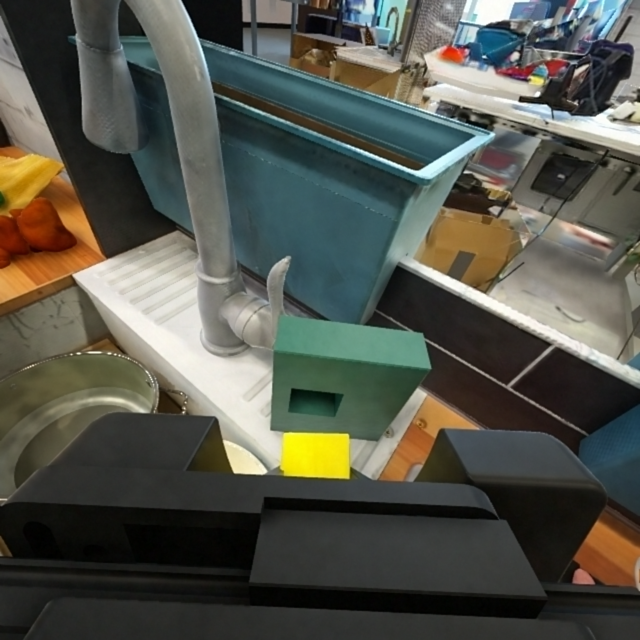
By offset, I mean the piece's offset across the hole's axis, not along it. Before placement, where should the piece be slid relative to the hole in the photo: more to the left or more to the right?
It should be slid more to the left.
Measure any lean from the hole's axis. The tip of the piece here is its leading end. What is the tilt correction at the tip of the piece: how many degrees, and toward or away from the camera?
8.5° away from the camera
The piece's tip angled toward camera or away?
toward
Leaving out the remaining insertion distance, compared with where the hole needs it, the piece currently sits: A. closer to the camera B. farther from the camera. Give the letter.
A
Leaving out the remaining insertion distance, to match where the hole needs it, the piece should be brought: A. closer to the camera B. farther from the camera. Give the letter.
B
